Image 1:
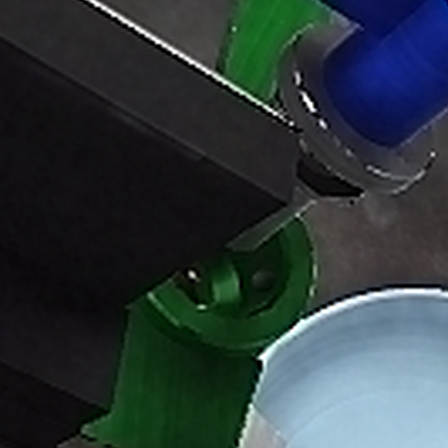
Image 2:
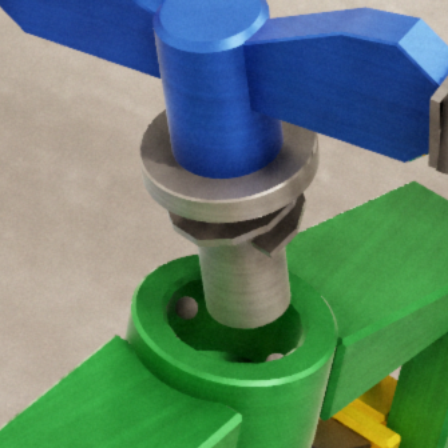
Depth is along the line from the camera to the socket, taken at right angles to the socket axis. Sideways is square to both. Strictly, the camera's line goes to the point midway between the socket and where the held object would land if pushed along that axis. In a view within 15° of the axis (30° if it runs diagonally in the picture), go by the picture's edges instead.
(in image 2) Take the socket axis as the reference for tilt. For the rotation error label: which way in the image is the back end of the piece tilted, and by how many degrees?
Left, 13.8°

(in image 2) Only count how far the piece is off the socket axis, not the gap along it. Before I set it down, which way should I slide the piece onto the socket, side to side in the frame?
Left

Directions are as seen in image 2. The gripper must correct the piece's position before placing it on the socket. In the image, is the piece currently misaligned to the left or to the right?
To the right

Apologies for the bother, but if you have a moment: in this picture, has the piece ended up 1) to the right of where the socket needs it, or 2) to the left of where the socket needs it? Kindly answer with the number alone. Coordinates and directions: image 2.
1

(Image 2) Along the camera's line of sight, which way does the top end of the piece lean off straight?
Toward the camera

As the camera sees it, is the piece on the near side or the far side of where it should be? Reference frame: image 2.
the near side

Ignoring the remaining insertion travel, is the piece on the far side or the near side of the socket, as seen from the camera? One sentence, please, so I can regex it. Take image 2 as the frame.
It is on the near side.
